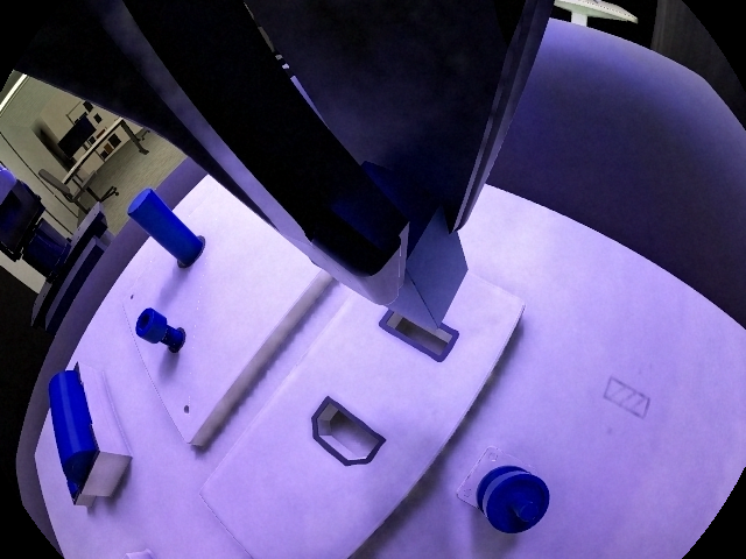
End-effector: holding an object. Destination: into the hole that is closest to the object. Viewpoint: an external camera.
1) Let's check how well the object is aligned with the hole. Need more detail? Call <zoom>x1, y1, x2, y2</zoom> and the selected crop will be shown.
<zoom>260, 170, 480, 390</zoom>
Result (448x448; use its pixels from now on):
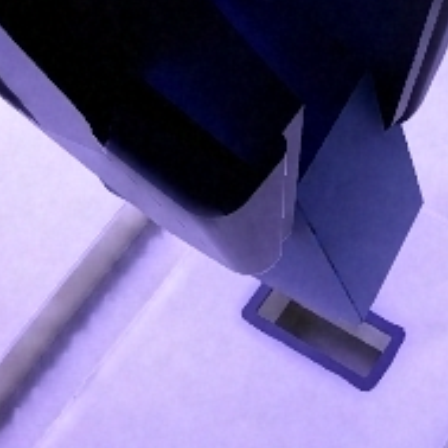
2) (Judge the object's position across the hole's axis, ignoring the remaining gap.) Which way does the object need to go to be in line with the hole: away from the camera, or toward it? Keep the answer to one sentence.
It needs to go away from the camera.
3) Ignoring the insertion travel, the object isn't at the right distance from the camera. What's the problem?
It's too close to the camera.
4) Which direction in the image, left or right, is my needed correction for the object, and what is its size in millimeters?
Right, 3.6 mm
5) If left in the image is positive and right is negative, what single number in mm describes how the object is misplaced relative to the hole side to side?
+3.6 mm
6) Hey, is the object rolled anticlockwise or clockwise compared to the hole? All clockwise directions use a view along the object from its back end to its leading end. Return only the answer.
anticlockwise
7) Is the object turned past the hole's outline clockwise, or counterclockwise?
counterclockwise
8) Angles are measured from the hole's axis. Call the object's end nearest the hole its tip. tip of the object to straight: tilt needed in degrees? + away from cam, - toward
-12°
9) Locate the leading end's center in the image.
(263, 240)
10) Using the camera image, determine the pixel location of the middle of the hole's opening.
(322, 324)
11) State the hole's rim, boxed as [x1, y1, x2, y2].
[254, 272, 394, 379]
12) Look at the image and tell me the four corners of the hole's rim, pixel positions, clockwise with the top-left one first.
(282, 272), (394, 335), (366, 379), (254, 312)
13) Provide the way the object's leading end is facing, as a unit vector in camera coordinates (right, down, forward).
[0.08, 0.35, 0.94]
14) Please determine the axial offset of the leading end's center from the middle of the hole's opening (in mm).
34.8 mm
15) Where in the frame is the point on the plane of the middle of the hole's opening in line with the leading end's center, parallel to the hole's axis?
(305, 357)
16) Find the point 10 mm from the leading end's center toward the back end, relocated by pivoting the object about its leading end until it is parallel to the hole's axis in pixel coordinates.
(240, 176)
